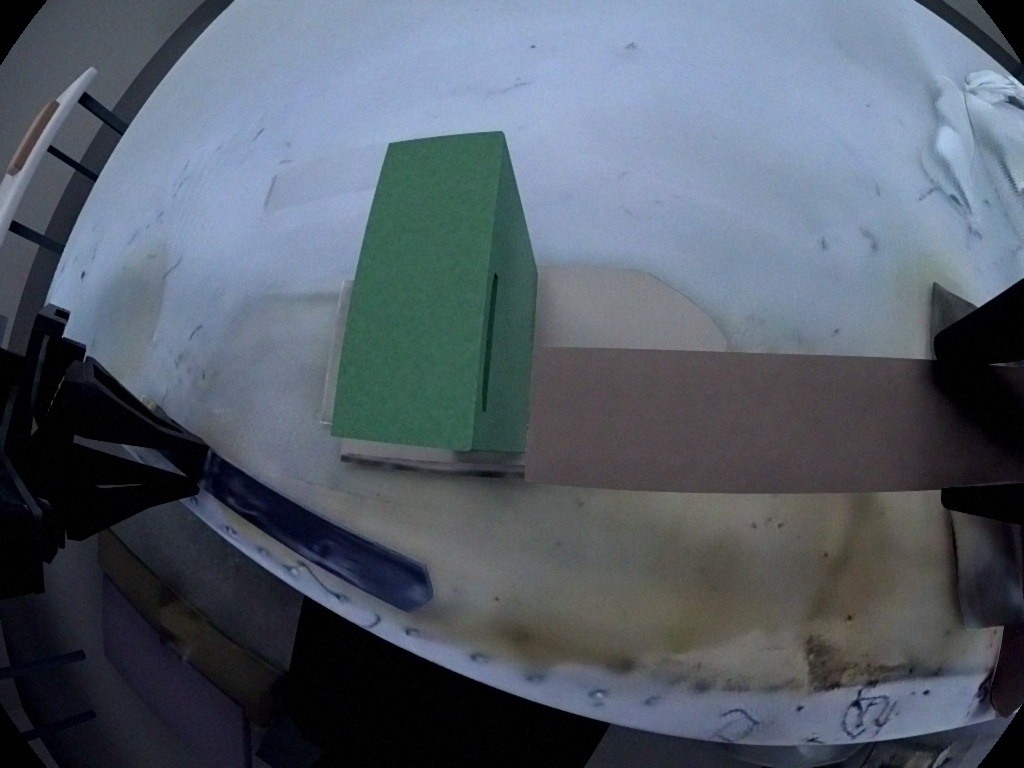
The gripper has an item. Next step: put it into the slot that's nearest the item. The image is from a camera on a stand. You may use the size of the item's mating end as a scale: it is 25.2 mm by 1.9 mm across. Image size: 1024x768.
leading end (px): [530, 413]
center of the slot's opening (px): [489, 339]
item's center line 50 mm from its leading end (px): [804, 422]
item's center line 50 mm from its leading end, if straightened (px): [785, 425]
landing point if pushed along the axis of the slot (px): [482, 410]

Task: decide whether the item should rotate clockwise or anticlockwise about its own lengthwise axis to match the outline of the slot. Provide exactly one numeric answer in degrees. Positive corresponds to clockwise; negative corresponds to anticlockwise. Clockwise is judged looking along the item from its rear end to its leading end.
-1

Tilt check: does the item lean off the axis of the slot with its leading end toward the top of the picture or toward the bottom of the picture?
down

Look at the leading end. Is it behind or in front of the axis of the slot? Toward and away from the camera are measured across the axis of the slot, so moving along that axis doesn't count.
in front

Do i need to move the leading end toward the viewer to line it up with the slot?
no

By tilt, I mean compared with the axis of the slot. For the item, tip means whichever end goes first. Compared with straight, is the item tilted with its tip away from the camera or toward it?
It's tilted with its tip away from the camera.
